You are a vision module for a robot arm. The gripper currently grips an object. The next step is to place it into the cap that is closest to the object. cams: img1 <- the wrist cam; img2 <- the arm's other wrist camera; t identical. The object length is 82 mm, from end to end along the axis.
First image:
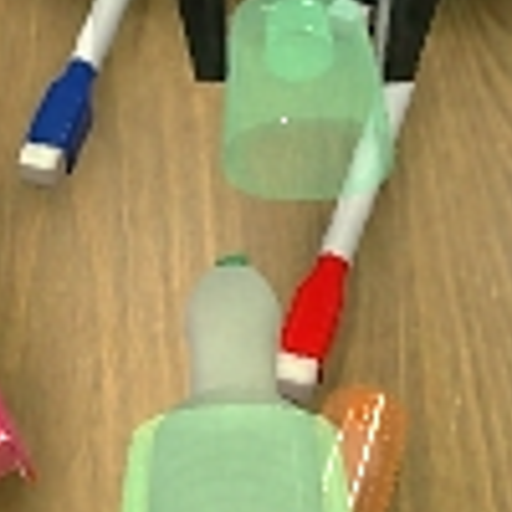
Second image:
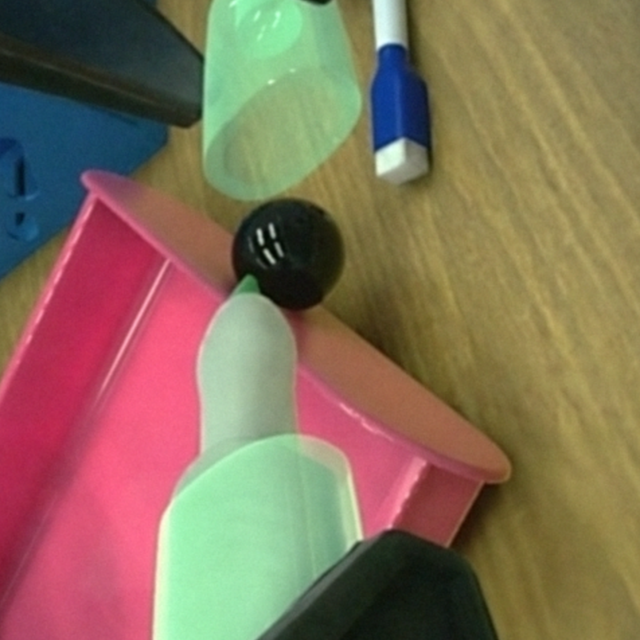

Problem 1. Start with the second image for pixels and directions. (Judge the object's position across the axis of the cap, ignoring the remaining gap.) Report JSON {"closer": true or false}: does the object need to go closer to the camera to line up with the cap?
{"closer": true}
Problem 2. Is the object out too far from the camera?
Yes
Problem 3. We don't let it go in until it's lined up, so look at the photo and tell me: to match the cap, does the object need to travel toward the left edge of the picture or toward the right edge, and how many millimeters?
Toward the right edge, 6.9 mm
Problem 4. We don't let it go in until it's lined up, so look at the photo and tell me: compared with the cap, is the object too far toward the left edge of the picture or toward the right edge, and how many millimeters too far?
Toward the left edge, 6.9 mm
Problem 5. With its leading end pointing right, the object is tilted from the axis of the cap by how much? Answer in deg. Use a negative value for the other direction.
1
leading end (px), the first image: [232, 255]
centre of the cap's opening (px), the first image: [308, 161]
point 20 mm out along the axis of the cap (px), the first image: [316, 258]
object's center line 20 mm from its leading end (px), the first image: [233, 362]
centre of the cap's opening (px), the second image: [281, 137]
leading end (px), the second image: [242, 283]
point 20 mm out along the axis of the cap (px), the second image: [293, 240]
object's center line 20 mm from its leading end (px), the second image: [247, 404]
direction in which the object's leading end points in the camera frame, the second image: [-0.05, -0.71, 0.70]
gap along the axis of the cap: 17.6 mm
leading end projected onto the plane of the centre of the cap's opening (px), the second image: [235, 193]
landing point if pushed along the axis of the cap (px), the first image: [230, 170]
